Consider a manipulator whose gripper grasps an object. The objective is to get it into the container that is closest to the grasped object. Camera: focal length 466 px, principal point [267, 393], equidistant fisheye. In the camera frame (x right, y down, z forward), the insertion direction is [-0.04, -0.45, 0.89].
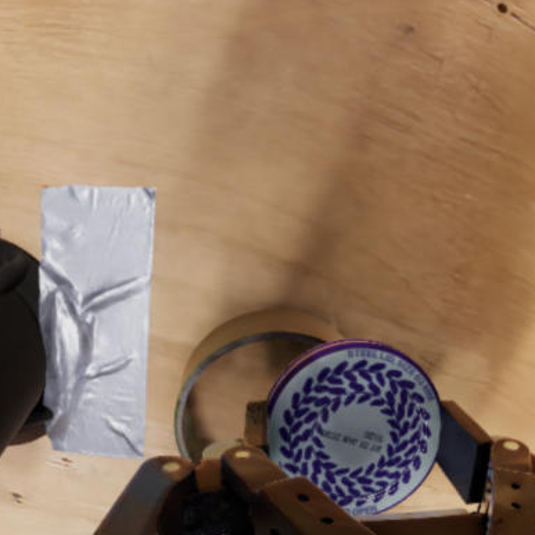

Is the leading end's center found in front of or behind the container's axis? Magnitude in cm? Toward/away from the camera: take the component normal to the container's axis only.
0.41 cm in front

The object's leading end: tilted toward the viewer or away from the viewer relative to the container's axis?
Away

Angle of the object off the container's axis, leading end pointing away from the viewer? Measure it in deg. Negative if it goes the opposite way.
12

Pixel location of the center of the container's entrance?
[276, 430]

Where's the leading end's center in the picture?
[352, 429]

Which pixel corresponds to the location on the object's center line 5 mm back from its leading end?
[354, 433]

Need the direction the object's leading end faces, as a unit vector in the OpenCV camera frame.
[-0.02, -0.24, 0.97]

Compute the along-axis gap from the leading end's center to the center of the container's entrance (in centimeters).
1.83

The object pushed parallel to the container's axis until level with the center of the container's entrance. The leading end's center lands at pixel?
[343, 405]
